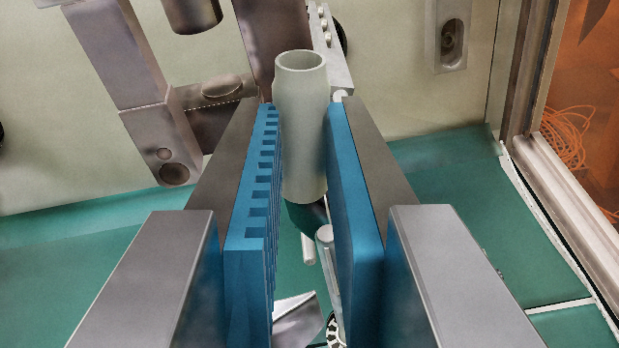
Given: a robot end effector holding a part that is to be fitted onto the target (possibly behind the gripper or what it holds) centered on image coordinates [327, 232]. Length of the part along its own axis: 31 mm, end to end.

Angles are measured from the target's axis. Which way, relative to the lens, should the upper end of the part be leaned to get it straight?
Toward the lens
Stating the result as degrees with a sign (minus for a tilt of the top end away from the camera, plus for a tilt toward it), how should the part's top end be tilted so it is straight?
+3°
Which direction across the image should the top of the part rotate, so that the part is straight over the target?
Left
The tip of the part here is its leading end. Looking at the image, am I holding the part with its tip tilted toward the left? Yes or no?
Yes
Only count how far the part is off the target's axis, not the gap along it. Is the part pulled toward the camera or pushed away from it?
pulled
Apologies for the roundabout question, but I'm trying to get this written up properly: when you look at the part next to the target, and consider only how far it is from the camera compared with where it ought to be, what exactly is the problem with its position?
It's too close to the camera
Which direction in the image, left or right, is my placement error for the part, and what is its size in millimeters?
Left, 3.4 mm
